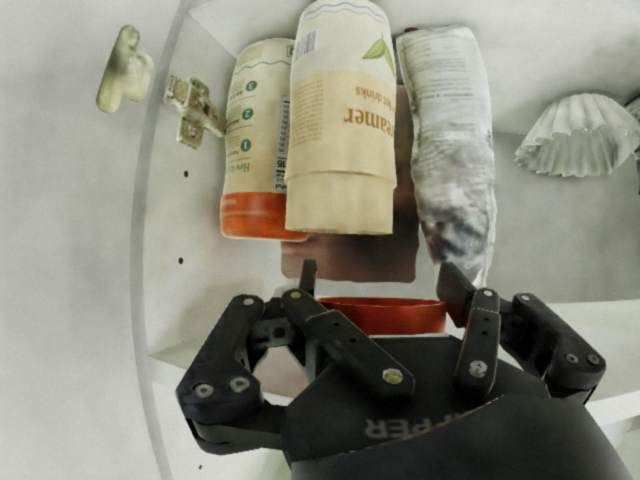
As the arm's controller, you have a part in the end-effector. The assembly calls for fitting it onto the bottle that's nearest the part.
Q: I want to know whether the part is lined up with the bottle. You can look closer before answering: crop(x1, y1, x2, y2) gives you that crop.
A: crop(250, 40, 630, 420)
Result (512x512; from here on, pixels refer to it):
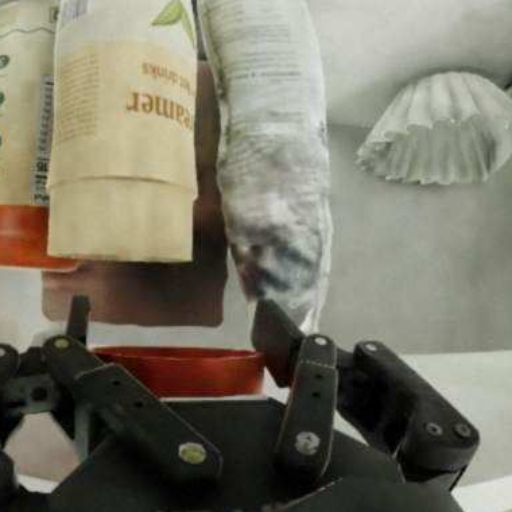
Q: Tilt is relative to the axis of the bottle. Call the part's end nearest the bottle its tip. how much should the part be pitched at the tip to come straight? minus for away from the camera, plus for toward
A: +7°
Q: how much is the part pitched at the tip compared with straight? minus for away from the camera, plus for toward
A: -7°
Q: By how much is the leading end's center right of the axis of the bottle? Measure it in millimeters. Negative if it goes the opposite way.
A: 27
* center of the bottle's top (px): x=120, y=258
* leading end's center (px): x=176, y=351
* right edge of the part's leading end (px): x=262, y=351
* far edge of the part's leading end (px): x=170, y=346
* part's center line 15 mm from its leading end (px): x=174, y=386
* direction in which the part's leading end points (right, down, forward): [0.04, -0.99, 0.14]
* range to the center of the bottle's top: 18.8 cm
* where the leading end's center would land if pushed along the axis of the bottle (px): x=180, y=258
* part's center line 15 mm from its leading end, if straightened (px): x=173, y=385
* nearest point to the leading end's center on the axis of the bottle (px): x=116, y=339
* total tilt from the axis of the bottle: 7°
